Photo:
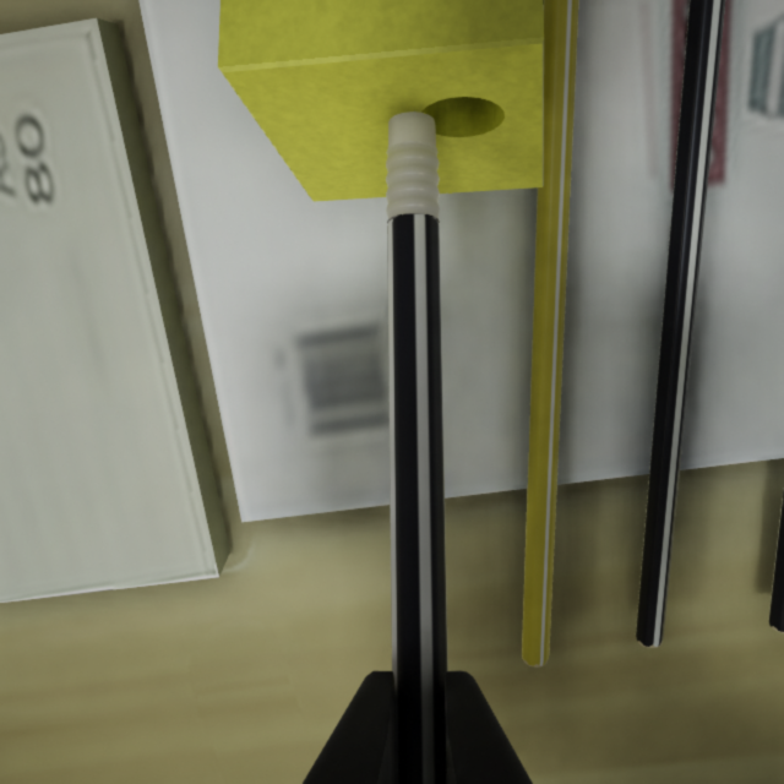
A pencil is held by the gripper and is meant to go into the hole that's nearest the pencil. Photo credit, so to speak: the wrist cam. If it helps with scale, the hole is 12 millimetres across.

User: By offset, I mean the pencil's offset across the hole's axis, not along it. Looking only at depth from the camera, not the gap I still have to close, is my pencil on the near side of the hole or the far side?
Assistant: It's on the near side.

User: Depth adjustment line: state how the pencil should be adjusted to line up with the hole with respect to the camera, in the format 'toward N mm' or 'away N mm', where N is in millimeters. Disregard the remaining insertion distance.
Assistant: away 0.7 mm

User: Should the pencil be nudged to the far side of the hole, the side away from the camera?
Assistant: Yes

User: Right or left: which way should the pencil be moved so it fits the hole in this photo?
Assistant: right

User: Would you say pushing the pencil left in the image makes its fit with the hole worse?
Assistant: Yes
